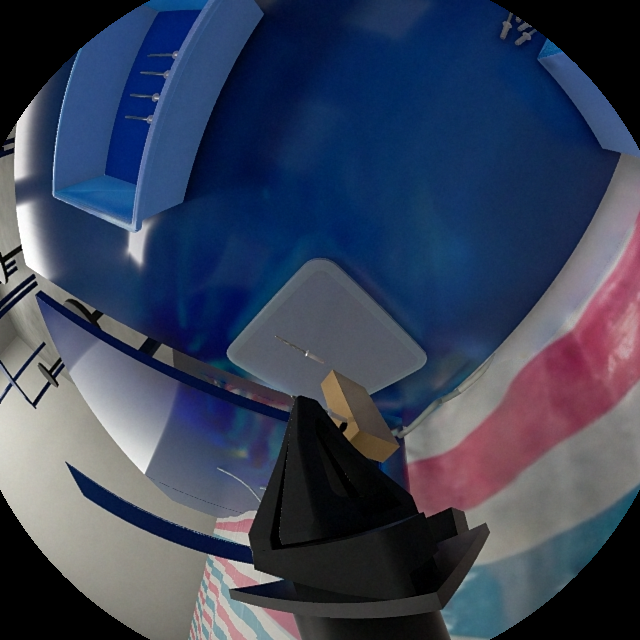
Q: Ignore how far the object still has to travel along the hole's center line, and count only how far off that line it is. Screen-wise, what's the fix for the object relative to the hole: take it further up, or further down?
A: Take it further down on the screen.
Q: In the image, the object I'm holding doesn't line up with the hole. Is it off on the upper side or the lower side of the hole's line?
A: upper
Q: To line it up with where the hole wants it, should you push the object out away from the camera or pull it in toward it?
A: Push out
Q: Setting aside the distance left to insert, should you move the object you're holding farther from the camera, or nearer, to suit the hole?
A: Farther
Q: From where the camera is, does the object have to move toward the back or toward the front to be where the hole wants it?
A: back
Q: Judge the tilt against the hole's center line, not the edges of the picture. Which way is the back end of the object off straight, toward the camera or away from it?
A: Toward the camera, by 13°.
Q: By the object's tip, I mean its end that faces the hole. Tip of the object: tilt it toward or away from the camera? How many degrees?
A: Toward, 13°
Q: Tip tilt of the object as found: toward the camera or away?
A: As found, the tip is tilted 13° away from the camera.
